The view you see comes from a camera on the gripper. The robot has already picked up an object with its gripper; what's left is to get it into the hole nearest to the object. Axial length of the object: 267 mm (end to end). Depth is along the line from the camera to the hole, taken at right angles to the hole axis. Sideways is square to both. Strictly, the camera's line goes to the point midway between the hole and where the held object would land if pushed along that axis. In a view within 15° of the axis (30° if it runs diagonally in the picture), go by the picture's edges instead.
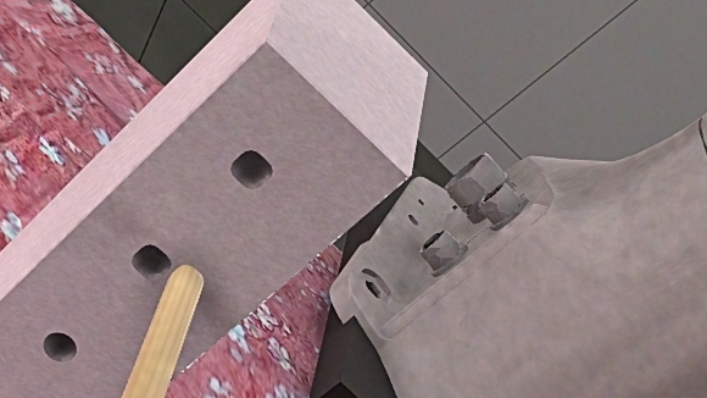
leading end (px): (188, 275)
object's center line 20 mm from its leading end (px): (171, 322)
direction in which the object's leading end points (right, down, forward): [0.16, -0.52, 0.84]
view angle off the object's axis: 30 degrees
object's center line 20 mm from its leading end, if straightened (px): (170, 322)
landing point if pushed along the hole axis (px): (191, 266)
